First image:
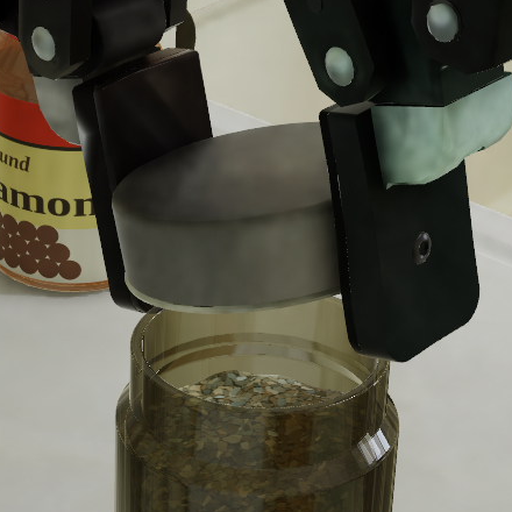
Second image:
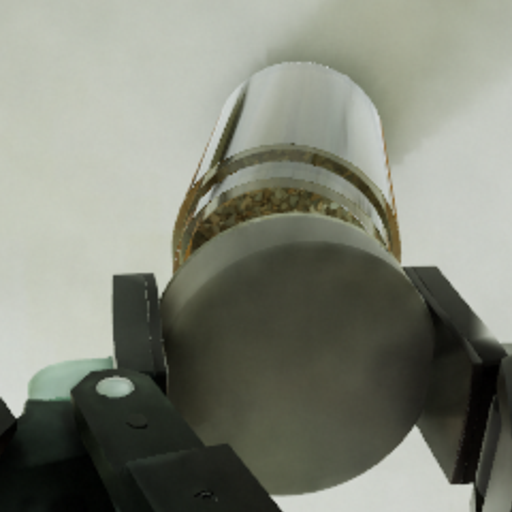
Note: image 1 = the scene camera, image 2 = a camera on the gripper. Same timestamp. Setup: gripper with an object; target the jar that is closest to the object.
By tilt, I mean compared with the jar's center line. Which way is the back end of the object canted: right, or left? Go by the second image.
It's canted right.

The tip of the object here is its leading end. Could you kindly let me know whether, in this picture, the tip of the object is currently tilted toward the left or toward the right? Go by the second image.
The tip is tilted toward the left.

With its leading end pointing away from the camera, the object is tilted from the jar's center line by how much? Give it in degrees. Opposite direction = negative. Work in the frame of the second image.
3

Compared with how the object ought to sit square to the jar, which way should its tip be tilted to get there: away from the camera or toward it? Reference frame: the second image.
Toward it

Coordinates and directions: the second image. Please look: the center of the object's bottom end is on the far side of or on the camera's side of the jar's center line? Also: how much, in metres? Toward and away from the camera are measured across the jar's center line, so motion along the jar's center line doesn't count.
far side, 0.0041 m

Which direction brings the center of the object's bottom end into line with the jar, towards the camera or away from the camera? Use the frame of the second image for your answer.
towards
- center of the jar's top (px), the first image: (260, 343)
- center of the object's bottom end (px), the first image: (275, 254)
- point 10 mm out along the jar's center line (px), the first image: (263, 284)
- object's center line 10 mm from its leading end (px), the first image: (264, 191)
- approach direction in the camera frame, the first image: [-0.05, 0.88, 0.48]
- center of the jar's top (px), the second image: (282, 284)
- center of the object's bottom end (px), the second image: (285, 341)
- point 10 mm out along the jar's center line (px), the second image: (278, 309)
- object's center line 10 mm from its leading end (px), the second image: (296, 369)
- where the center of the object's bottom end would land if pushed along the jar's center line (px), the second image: (289, 306)
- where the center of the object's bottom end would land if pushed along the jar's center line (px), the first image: (271, 329)
